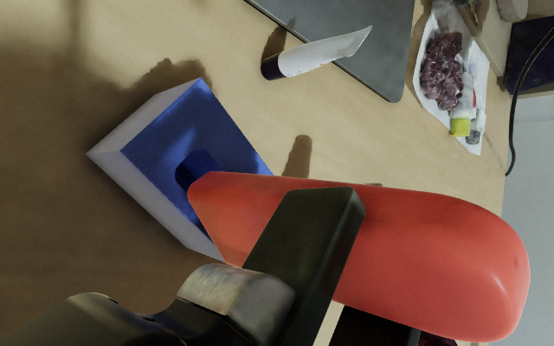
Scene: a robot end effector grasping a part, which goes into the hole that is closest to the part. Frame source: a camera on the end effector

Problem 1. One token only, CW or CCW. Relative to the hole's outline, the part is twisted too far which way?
CW
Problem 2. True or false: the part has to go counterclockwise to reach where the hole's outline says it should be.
True.
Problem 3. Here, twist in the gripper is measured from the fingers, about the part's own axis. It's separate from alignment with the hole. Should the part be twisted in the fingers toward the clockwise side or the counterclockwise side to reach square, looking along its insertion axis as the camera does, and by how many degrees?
the counterclockwise side, 13.7 degrees
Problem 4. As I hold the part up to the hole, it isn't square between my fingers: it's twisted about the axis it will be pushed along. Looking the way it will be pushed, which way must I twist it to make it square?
Counterclockwise
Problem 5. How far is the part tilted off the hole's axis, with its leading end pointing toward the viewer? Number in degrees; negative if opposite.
-0.7
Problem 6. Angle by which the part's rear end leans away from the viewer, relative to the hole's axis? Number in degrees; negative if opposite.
-0.7
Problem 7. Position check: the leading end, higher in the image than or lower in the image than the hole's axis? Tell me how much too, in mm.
11.2 mm lower
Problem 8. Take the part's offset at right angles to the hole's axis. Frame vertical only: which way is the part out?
Toward the bottom
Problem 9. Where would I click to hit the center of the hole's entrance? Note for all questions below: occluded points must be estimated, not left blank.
[216, 192]
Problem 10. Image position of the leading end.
[222, 218]
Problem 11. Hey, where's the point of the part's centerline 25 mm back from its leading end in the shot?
[257, 226]
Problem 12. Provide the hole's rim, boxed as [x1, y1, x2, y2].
[174, 148, 250, 234]
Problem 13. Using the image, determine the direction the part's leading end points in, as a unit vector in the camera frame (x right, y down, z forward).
[-0.66, -0.01, 0.75]
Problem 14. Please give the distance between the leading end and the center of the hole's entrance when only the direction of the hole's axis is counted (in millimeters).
11.7
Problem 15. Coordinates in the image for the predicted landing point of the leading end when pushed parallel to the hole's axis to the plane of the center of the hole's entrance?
[208, 215]
